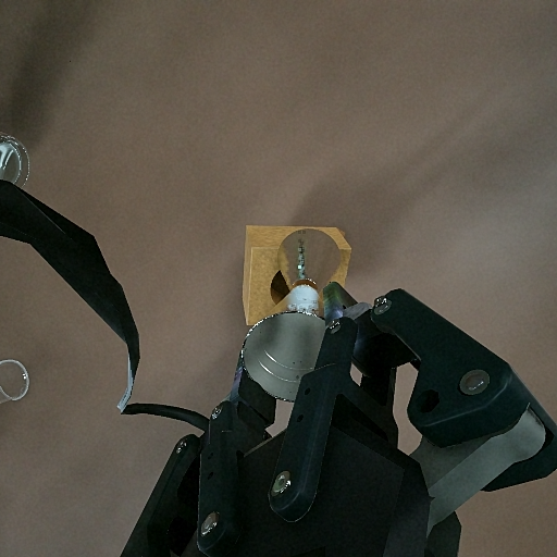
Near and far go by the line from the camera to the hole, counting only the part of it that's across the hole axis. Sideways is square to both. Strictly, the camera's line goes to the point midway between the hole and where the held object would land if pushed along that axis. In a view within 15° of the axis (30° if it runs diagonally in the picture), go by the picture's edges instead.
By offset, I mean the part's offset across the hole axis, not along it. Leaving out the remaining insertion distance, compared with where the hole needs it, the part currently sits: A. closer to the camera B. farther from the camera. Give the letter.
A
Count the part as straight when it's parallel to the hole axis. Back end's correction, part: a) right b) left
a
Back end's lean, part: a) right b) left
b
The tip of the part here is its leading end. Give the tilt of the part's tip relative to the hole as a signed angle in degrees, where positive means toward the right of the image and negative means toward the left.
+13°
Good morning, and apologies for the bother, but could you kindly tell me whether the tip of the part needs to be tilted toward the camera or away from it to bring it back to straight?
Toward
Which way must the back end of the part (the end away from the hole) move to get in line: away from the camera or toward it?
Away from the camera
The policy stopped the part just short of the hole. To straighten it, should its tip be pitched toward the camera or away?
Its tip should be pitched toward the camera.
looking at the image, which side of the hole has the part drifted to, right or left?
right
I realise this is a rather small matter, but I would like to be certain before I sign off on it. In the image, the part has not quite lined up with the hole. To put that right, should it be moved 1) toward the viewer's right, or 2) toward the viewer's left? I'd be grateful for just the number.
2
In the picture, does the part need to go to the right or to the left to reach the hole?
It needs to go to the left.
